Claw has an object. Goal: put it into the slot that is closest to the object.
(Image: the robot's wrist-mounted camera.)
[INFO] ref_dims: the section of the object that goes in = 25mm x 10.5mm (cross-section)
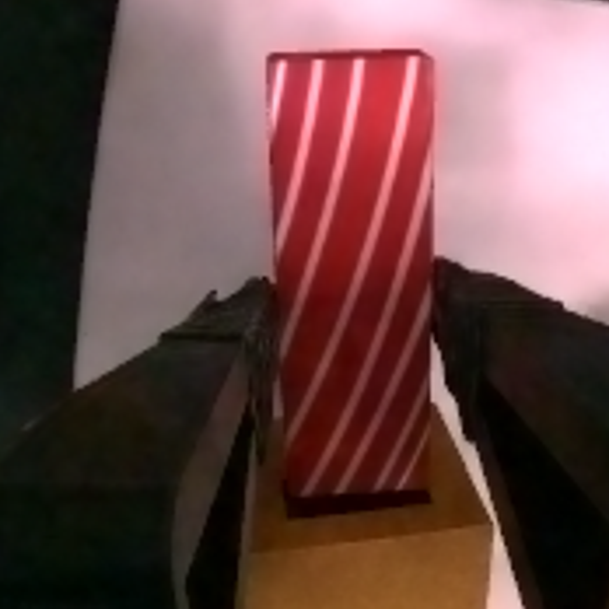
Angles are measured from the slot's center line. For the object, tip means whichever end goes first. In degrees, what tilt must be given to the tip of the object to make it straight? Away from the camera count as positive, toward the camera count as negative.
+2°
